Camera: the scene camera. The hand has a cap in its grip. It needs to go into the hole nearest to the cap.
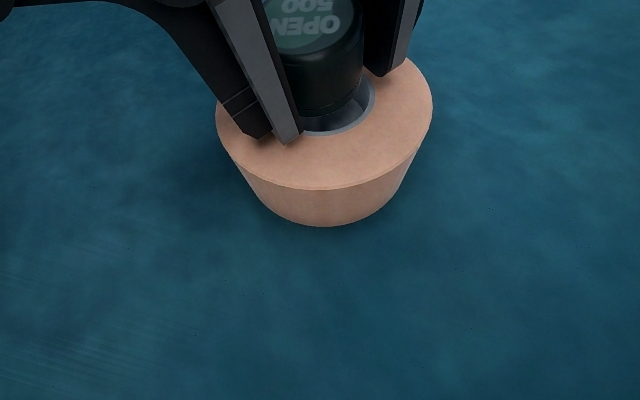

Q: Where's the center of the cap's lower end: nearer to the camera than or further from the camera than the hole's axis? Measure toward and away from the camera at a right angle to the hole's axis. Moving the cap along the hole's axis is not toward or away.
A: Further

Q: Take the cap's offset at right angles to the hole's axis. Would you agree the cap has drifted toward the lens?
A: No

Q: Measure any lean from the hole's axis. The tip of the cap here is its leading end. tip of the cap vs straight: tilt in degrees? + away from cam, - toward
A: +7.7°

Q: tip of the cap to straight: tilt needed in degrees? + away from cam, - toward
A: -7.7°

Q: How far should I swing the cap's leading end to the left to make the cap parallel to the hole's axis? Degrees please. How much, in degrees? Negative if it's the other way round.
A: 3.5
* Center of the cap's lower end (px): (314, 78)
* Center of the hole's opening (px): (321, 94)
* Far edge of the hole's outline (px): (318, 63)
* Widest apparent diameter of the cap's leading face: 93 px
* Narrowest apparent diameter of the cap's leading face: 72 px
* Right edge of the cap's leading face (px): (360, 72)
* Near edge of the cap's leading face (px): (317, 117)
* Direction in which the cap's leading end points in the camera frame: [0.11, 0.31, 0.95]
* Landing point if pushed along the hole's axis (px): (314, 88)
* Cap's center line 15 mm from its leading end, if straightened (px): (309, 26)
